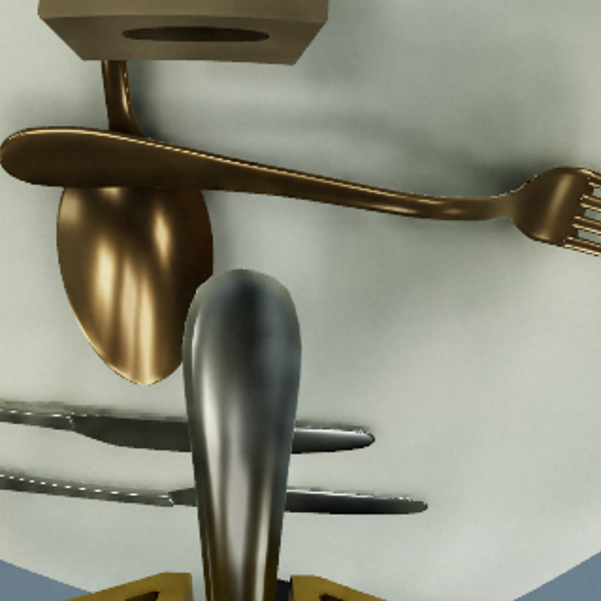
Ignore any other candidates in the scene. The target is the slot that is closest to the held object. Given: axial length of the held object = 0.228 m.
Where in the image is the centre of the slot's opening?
(194, 34)

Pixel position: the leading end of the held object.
(244, 267)

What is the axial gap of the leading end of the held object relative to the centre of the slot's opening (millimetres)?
32 mm

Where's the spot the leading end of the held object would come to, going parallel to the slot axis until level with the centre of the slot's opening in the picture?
(253, 45)

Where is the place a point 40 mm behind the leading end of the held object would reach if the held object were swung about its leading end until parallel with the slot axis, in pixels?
(237, 511)

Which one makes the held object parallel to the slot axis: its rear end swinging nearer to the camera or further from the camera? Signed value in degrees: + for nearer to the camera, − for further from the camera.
-11

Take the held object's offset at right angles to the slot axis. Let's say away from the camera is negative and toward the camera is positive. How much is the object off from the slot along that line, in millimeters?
-5 mm

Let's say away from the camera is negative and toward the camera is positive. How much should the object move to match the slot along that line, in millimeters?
+5 mm

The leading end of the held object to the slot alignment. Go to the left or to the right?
left

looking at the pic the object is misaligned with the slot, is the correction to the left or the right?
to the left
